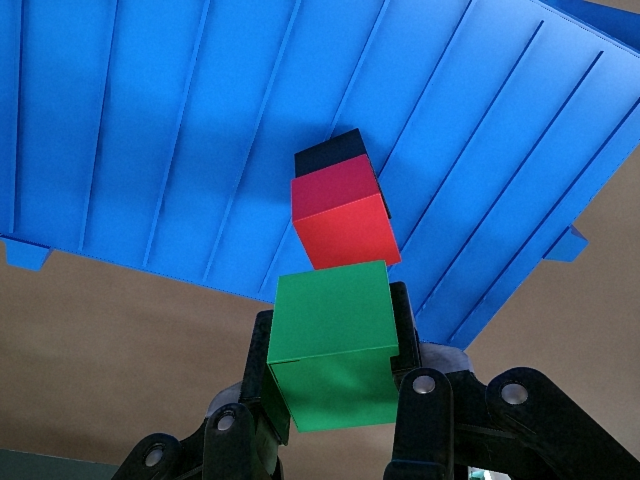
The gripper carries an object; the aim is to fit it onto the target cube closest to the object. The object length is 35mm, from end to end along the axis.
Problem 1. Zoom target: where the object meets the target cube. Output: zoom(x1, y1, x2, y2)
zoom(200, 130, 520, 450)
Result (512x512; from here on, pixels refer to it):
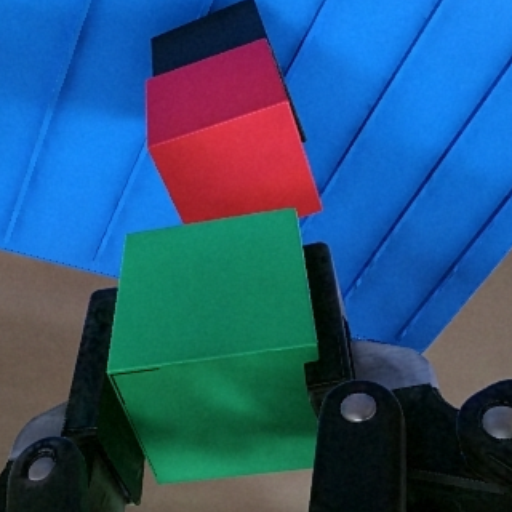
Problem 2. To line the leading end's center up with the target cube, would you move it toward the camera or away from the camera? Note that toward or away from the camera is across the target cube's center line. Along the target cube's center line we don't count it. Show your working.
Leading end at [225, 280], target cube at [238, 181]
Gap along the axis ≈ 30.7 mm
Pushed straight on, it lands at [212, 196]
Its miss has a component of 10.2 px away from the camera
Scale that way ≈ 3.22 px/mm
Offset = 10.2 / 3.22 = 3.2 mm
=> toward
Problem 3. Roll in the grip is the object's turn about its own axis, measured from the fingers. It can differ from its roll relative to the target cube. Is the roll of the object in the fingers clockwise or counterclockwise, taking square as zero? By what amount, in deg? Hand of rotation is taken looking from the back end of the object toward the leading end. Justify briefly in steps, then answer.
Across its leading end, its midline runs from [146, 291] to [306, 268]
Square in the fingers, that would run from [149, 298] to [304, 261]
So it's rolled about 7° clockwise
=> clockwise, 7°
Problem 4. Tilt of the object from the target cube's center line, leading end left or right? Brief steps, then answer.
Leading end at [225, 280]
30 mm back along its center line: [228, 397]
If it were straight, that would be at [242, 394]
The difference has a component of 14.4 px left
At about 5.48 px/mm, that's 14.4 / 5.48 = 2.6 mm
Its back end leans asin(2.6 / 30) = 5° that way, so its leading end points right
=> right
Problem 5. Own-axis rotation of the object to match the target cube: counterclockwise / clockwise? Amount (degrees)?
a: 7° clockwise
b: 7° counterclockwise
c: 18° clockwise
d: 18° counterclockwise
b
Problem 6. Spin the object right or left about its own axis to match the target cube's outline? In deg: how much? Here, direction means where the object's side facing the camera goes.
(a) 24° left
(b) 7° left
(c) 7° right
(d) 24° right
b
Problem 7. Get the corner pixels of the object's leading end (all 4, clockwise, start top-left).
[124, 232], [295, 205], [316, 323], [165, 344]
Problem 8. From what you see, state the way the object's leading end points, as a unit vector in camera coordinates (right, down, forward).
[0.02, -0.60, 0.80]
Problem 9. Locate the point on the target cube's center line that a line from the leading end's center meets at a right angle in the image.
[256, 264]
